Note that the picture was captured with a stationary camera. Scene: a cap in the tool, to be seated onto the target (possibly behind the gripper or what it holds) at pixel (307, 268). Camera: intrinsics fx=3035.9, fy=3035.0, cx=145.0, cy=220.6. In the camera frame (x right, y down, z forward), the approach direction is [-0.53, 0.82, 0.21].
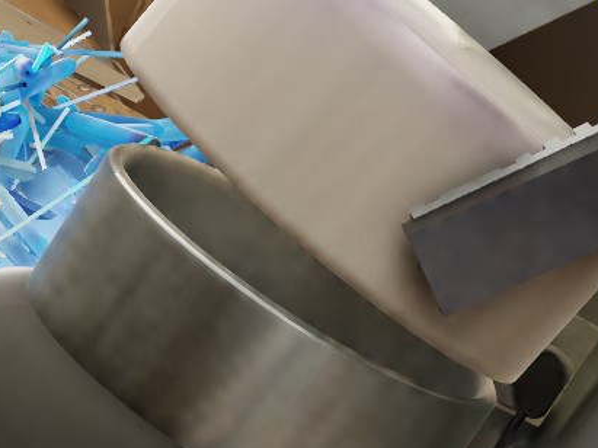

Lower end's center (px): (319, 207)
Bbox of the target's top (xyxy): [110, 138, 501, 402]
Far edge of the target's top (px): (330, 232)
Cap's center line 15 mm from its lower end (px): (394, 121)
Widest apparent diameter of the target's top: 465 px
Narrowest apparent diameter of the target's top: 92 px
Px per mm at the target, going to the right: 7.8
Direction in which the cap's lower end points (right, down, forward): [-0.64, 0.75, 0.19]
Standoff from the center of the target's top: 5.6 mm
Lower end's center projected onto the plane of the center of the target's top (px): (296, 242)
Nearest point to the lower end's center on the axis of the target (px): (330, 232)
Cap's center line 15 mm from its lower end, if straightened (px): (382, 112)
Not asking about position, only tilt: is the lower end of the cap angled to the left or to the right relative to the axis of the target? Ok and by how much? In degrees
7.6° left
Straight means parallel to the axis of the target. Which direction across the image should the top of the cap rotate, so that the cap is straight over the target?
Left
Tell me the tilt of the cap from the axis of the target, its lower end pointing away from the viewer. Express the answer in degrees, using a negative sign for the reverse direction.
-1.9
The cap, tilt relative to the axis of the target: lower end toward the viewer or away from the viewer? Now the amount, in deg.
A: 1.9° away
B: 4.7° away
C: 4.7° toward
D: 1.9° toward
D
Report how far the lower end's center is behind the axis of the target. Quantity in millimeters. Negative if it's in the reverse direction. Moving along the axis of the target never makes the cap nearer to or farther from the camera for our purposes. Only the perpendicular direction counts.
10.7
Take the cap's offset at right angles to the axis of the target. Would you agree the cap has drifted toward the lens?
No
